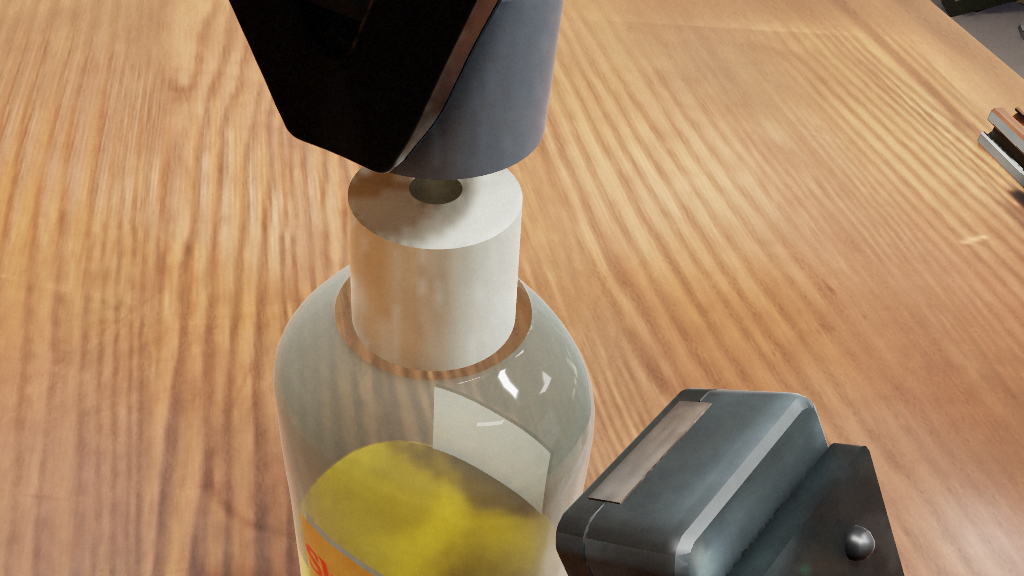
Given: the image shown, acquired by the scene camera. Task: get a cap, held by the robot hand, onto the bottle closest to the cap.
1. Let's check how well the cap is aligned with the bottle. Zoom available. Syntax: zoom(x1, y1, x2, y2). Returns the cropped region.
zoom(280, 0, 590, 310)
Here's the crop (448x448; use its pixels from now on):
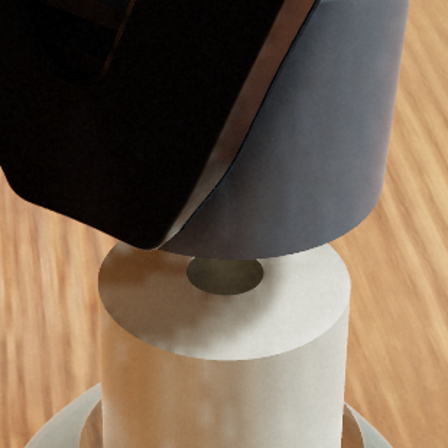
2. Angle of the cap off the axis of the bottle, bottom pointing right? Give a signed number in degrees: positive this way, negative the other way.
-3
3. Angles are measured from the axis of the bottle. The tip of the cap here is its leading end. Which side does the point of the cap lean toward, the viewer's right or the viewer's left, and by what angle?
The viewer's left, 3°
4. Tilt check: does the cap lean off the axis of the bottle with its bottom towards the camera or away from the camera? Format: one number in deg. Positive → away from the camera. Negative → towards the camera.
1
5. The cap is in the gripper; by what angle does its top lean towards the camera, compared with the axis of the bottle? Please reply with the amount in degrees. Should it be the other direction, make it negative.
1
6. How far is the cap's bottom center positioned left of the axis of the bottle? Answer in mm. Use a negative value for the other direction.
0.6
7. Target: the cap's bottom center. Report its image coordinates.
(220,159)
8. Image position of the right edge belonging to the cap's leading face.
(383,170)
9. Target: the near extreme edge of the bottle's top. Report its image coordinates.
(224,353)
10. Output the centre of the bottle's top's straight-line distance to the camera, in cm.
14.7 cm
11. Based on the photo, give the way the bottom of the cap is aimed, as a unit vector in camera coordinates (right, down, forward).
[-0.11, 0.72, 0.68]
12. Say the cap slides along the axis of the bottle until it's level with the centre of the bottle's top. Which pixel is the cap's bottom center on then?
(219,270)
